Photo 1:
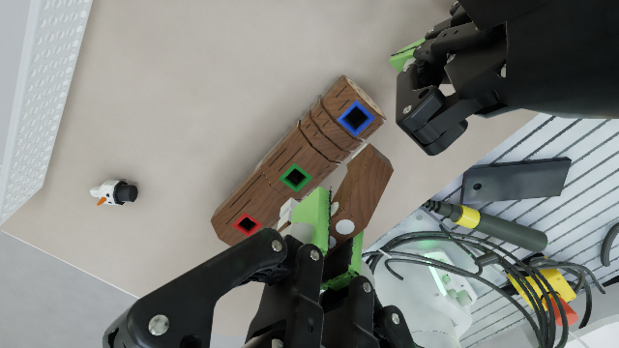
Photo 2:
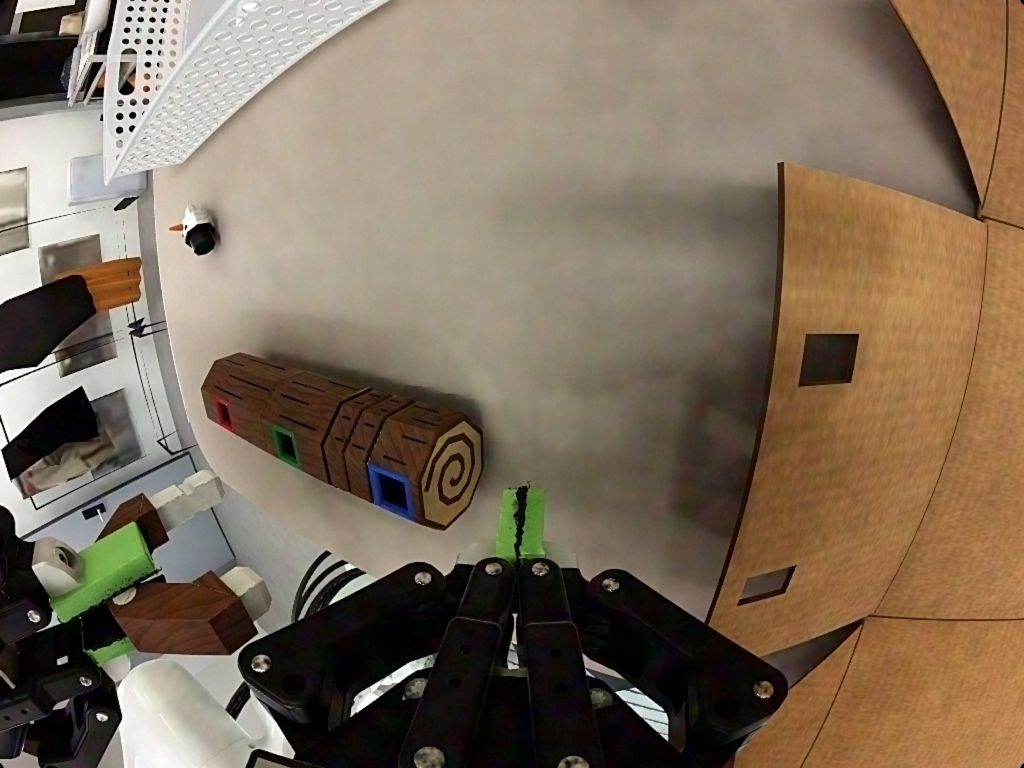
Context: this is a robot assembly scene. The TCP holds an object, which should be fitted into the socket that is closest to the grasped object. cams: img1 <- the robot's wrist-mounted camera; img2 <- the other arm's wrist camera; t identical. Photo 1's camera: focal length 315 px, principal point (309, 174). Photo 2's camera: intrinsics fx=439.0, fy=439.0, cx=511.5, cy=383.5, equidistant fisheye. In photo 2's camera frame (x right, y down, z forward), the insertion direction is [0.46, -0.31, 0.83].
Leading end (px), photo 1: (292, 204)
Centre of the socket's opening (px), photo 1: (295, 178)
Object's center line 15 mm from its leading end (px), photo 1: (291, 216)
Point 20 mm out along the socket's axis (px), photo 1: (294, 191)
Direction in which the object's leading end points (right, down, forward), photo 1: [0.02, -0.49, 0.87]
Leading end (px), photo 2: (218, 482)
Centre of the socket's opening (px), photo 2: (285, 446)
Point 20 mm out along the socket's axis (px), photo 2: (253, 463)
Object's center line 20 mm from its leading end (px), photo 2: (181, 501)
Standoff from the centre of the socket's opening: 4.1 cm
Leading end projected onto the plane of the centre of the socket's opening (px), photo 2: (287, 445)
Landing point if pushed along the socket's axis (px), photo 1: (296, 176)
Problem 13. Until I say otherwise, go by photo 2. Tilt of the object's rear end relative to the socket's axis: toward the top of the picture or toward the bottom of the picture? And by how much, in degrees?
0°
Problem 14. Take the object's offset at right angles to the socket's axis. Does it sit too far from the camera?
No.
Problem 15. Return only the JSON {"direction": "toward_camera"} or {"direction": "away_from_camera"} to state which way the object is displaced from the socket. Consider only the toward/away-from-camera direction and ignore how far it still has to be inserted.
{"direction": "toward_camera"}
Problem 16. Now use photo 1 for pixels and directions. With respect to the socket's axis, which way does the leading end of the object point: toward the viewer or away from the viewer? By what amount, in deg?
0°
